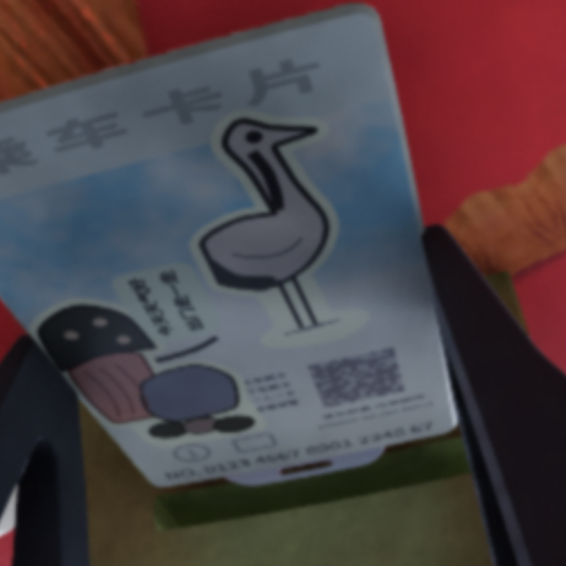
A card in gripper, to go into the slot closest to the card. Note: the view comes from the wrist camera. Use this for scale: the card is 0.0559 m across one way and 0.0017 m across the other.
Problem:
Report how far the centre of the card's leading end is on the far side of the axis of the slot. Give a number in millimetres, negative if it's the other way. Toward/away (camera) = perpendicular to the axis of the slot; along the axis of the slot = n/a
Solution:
2

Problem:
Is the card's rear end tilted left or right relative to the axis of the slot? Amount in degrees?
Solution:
left, 1°

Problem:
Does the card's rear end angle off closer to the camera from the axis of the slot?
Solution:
yes

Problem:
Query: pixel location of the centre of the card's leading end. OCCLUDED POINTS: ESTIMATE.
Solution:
(310, 474)

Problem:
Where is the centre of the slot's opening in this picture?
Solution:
(313, 486)

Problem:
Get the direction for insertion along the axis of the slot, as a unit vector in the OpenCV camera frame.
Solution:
[0.30, 0.66, 0.69]

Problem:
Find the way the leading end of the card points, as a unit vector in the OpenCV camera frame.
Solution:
[0.30, 0.63, 0.71]

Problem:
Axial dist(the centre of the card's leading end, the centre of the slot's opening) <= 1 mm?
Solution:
yes

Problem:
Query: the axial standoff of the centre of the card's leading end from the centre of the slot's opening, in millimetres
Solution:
0 mm

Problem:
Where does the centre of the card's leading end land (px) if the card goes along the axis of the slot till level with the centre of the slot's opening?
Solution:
(310, 475)
